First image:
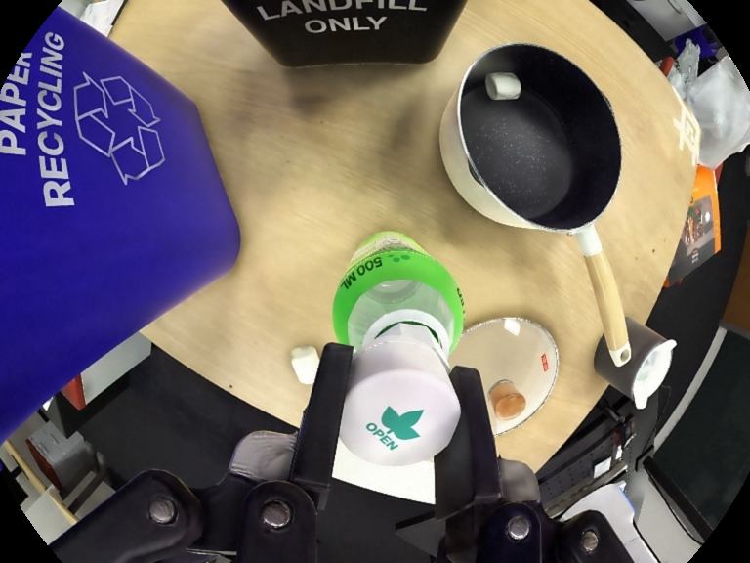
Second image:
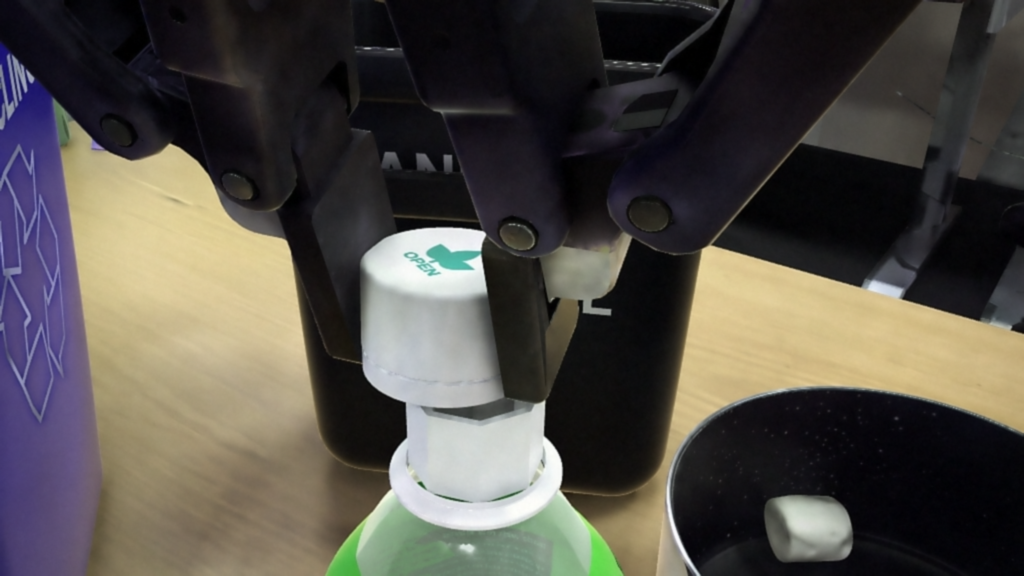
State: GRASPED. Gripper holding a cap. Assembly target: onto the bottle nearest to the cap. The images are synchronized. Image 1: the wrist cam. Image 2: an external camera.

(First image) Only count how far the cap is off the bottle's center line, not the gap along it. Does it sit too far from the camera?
No.
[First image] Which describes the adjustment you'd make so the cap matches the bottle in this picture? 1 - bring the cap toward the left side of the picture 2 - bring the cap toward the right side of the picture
2
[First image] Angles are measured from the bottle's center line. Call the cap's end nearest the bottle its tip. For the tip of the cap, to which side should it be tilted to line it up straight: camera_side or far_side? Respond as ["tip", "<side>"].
["tip", "camera_side"]
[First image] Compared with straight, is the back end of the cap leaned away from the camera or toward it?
Toward the camera
